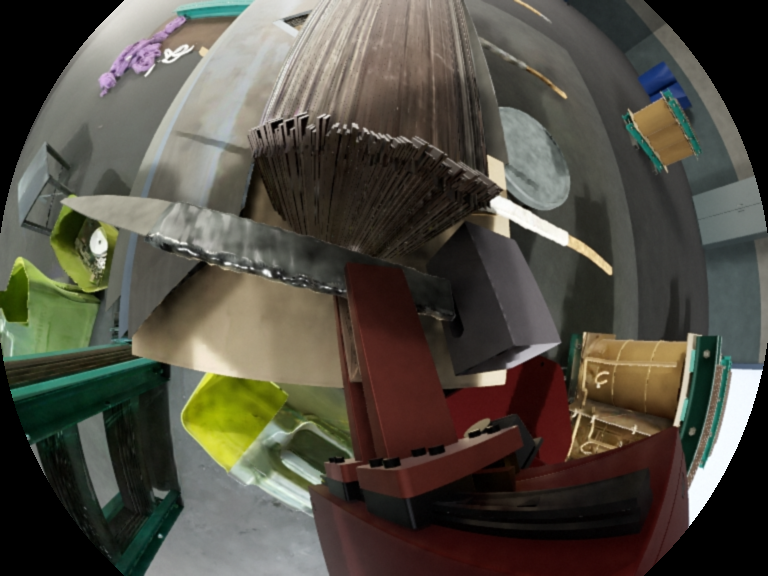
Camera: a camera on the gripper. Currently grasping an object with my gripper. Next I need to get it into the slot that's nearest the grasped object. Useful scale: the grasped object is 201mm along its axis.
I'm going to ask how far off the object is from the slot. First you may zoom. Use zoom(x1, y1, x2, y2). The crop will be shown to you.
zoom(240, 170, 530, 460)
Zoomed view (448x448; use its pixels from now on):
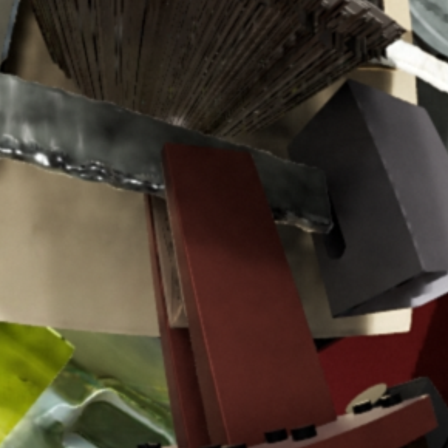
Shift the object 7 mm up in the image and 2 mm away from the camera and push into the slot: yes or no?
No. That move goes the wrong way. Tilt the object's back end 8° down in the image and 6° toward the camera, pivoting on its leading end. Move the object 7 mm down in the image and 2 mm away from the camera. Then push it straight in.
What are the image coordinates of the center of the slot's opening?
[327, 224]
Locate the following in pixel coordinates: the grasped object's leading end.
[325, 202]
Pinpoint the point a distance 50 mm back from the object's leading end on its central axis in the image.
[166, 157]
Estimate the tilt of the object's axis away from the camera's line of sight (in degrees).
56°
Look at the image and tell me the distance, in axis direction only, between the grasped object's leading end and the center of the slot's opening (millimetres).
4 mm
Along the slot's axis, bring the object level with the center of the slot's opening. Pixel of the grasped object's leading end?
[334, 203]
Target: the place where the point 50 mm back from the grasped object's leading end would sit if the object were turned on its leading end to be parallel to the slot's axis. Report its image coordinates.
[167, 182]
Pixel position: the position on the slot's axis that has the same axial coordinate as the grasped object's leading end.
[319, 223]
